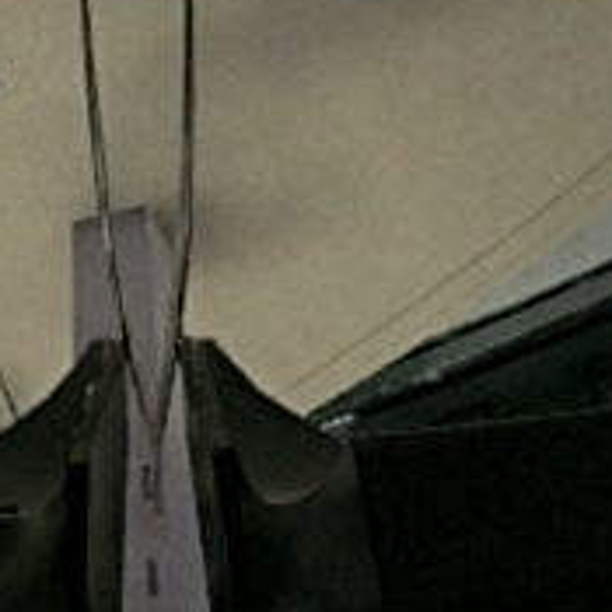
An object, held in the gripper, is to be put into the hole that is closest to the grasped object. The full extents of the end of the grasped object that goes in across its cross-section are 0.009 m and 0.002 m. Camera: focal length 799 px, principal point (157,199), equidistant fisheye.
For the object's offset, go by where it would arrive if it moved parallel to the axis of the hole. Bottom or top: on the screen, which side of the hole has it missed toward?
bottom
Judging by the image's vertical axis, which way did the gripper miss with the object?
Down
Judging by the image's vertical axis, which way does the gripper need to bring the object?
Up
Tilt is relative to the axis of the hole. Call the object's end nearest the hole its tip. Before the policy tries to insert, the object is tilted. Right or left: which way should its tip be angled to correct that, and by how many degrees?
Right, 15 degrees
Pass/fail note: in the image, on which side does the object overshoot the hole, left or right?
Right
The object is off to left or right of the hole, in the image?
Right
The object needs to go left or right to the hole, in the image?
Left
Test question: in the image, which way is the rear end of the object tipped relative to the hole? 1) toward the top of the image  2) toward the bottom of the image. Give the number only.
1
